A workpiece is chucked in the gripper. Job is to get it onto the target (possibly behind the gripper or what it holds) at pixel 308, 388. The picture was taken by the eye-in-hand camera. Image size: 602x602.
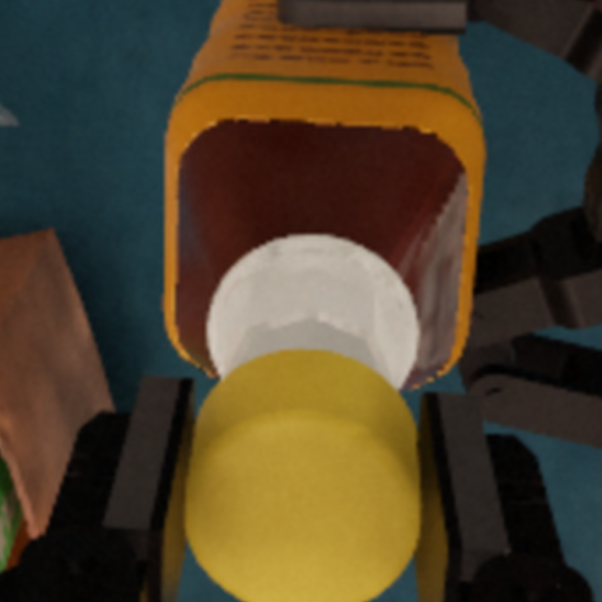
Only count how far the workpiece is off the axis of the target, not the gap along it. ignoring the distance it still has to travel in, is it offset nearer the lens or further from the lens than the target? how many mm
further from the lens, 2.0 mm

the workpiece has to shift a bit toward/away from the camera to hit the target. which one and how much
toward, 2.0 mm
